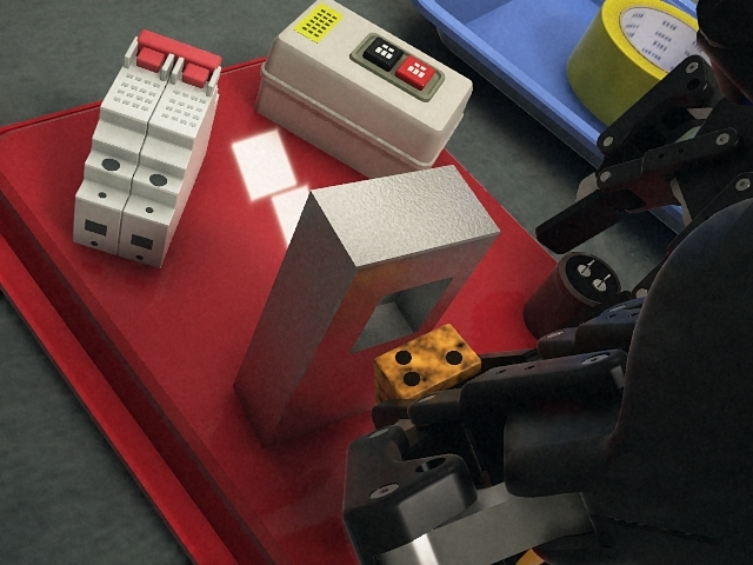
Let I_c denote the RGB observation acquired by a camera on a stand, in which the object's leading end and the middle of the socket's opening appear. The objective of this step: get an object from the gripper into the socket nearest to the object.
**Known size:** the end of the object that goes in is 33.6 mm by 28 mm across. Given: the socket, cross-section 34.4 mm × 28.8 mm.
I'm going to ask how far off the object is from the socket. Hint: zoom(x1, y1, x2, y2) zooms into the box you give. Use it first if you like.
zoom(210, 265, 510, 565)
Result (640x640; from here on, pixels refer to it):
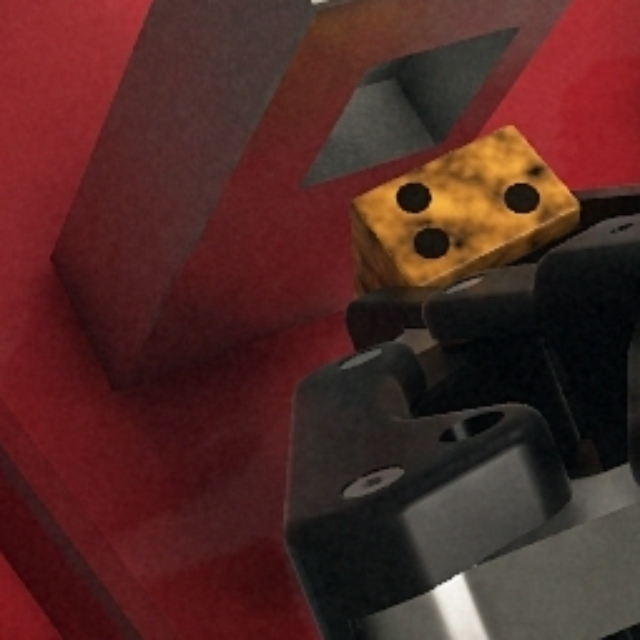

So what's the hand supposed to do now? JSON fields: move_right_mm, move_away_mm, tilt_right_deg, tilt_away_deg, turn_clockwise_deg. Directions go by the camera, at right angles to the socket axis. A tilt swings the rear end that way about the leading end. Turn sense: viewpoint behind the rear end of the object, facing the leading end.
{"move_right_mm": 6.5, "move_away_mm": -1.9, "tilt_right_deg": -6, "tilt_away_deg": 13, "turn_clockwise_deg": 15}
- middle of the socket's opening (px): (408, 108)
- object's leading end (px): (429, 226)
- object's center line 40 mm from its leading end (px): (583, 427)
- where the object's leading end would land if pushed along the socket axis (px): (375, 133)
